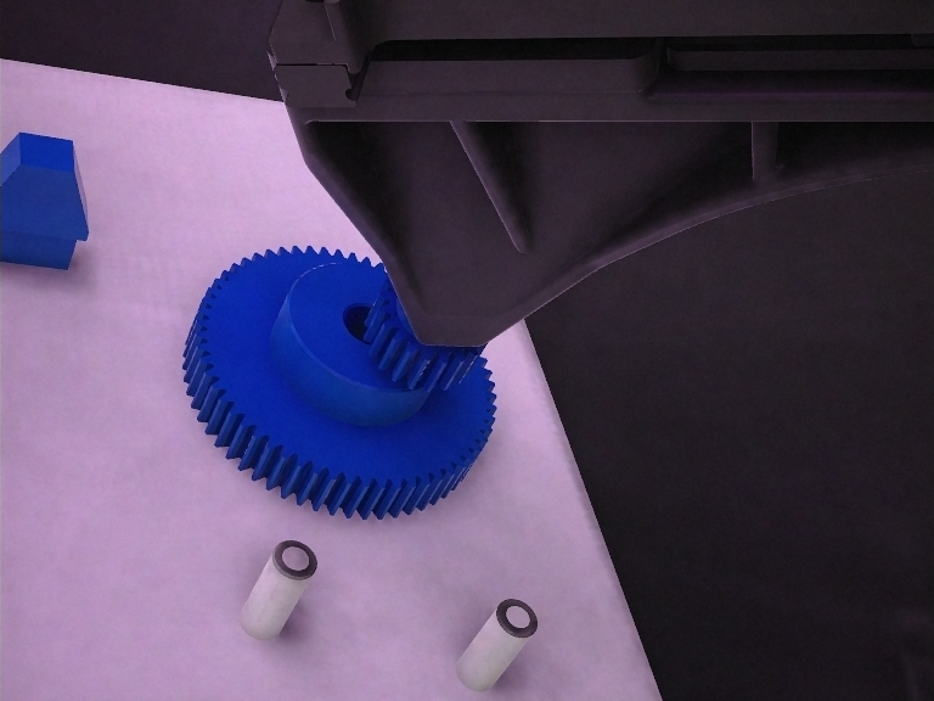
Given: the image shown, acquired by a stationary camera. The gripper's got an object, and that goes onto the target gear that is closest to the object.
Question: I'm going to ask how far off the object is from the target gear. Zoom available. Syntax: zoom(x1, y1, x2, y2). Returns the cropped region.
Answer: zoom(140, 110, 620, 590)
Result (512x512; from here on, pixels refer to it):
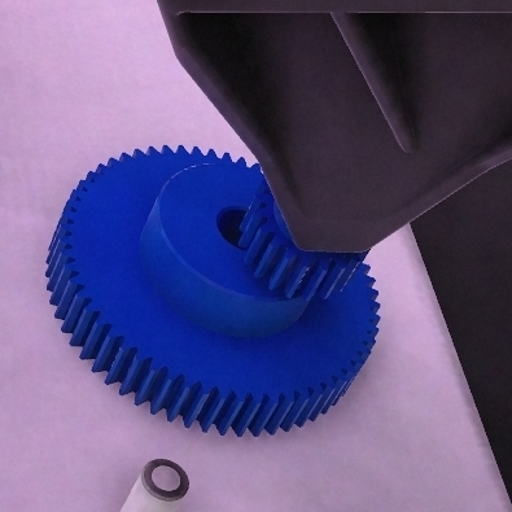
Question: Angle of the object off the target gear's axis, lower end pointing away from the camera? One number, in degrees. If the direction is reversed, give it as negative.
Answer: 12
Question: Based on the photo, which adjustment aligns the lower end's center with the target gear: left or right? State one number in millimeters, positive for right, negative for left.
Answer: -9.9
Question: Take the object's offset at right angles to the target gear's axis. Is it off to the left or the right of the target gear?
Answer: right
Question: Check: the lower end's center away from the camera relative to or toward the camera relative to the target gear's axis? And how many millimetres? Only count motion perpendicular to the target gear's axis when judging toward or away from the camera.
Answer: toward, 3.4 mm
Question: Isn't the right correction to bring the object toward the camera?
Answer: No
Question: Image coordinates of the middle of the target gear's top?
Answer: (245, 228)
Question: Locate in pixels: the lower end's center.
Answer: (298, 246)
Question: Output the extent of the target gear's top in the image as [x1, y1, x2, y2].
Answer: [156, 161, 330, 300]
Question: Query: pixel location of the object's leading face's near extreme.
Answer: (275, 292)
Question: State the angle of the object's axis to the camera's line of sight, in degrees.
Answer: 37°
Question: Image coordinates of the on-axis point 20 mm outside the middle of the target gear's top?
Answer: (285, 151)
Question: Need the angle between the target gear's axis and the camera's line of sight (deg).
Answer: 48°
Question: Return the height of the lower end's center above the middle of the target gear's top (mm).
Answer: 5.2 mm
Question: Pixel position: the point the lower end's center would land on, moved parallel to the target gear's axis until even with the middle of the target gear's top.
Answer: (288, 265)
